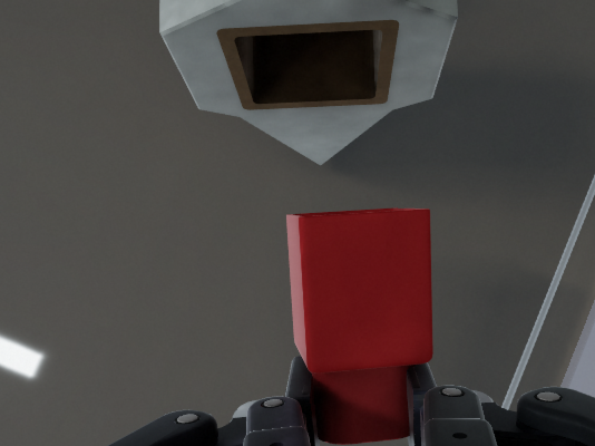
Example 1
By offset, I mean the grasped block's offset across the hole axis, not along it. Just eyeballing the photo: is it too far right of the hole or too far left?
It's too far right.
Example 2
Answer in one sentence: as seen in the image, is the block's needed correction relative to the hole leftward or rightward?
Its needed correction is leftward.
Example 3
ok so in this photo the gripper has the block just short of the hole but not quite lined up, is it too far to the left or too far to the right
too far to the right
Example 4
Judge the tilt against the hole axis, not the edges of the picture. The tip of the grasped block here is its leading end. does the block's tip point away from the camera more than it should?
no
